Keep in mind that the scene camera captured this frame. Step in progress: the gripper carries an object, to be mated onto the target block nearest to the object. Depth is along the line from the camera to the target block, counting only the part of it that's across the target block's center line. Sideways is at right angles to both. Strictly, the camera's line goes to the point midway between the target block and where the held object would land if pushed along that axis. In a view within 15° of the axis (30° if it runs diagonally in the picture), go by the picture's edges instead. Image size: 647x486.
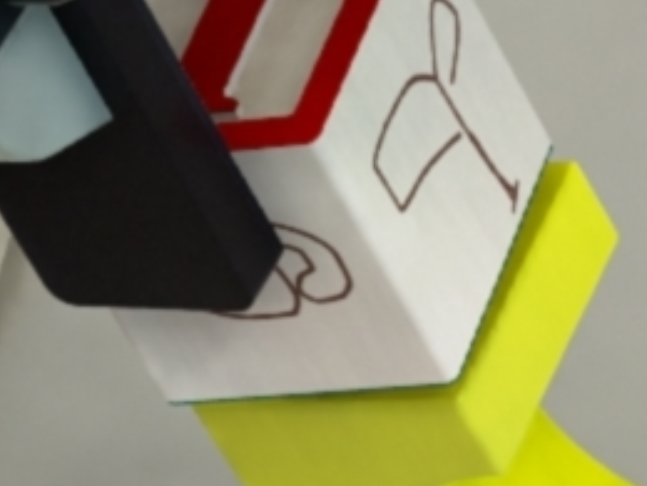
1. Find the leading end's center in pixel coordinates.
(361, 273)
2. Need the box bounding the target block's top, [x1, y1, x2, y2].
[180, 157, 580, 401]
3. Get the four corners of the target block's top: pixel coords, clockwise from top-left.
(308, 162), (580, 157), (457, 401), (180, 399)
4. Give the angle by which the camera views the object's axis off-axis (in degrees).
53
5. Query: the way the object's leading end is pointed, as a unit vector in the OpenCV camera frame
[0.39, 0.70, 0.61]
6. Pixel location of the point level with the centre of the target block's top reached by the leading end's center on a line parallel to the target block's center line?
(372, 292)
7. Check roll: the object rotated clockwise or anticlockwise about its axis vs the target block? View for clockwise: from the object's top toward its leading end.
Anticlockwise
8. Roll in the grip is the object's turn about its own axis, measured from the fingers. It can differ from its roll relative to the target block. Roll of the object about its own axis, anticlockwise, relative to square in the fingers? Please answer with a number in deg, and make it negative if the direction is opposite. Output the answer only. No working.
7
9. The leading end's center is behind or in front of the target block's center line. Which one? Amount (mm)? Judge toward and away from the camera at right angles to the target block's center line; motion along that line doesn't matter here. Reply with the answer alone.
1.2 mm in front
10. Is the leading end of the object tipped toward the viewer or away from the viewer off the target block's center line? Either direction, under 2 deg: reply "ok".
ok
